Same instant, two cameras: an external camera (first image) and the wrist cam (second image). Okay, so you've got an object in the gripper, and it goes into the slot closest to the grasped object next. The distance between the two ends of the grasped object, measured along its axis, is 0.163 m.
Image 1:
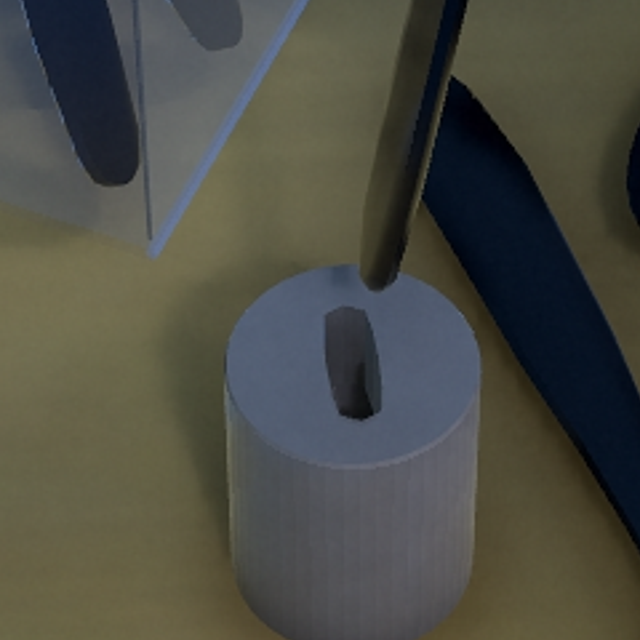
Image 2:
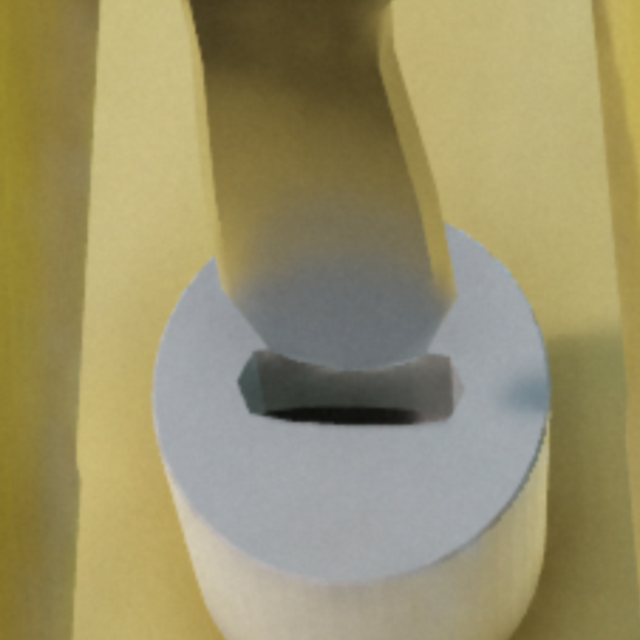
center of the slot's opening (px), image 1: [352, 362]
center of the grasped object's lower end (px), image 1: [372, 275]
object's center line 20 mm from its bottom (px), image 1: [403, 142]
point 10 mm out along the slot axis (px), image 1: [352, 303]
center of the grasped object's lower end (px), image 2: [347, 349]
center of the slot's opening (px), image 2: [350, 385]
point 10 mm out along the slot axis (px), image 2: [344, 337]
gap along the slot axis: 14 mm
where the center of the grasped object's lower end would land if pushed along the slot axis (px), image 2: [355, 415]
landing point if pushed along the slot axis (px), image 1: [371, 357]
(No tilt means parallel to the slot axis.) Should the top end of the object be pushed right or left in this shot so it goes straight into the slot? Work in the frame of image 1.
Left.
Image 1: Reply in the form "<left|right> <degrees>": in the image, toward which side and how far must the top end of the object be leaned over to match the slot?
left 9
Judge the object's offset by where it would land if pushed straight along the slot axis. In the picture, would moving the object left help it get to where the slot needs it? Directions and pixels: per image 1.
Yes
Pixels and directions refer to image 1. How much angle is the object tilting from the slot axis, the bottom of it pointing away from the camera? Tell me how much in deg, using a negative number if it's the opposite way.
-3
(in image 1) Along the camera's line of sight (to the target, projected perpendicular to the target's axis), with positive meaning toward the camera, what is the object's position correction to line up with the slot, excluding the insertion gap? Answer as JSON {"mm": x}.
{"mm": 1}
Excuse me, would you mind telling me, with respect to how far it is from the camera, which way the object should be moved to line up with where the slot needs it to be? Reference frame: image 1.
Nearer the camera
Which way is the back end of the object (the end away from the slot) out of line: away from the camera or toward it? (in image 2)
Toward it
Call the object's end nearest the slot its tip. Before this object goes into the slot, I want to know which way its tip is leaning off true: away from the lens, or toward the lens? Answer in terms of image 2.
Away from the lens
